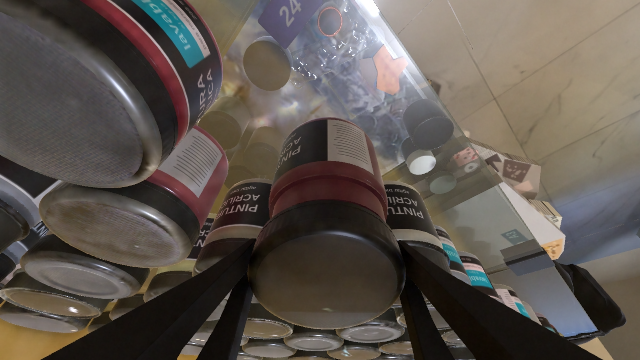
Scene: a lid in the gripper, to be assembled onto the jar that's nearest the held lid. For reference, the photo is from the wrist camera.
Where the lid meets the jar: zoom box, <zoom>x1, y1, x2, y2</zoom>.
<zoom>240, 100, 500, 360</zoom>
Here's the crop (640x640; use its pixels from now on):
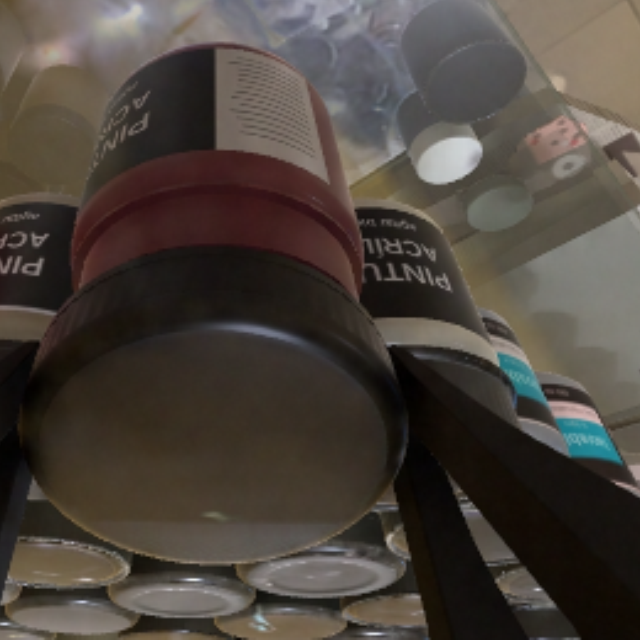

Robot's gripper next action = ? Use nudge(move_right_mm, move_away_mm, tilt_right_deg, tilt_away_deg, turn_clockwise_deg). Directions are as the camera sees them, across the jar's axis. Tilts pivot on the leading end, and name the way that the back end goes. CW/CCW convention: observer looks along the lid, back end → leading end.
nudge(1.0, -0.3, 0, 14, 0)

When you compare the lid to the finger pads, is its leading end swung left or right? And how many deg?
0°

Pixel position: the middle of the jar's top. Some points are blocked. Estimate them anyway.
(216, 341)

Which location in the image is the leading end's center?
(211, 393)

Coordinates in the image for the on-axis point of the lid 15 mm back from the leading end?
(212, 460)

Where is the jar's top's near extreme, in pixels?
(216, 241)

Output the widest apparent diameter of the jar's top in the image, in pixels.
293 px

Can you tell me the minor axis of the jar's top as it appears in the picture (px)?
167 px

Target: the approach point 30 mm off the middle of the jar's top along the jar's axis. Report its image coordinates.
(217, 491)

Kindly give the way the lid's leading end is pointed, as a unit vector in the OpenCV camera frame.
[0.02, -0.47, 0.88]

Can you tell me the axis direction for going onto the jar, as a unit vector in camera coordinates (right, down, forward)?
[0.02, -0.68, 0.74]

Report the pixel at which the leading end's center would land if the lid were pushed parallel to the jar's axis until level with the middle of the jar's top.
(211, 342)

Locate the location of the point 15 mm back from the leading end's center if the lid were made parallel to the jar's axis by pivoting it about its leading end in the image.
(211, 471)

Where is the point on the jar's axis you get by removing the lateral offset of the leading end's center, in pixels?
(216, 392)

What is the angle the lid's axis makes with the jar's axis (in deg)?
14°
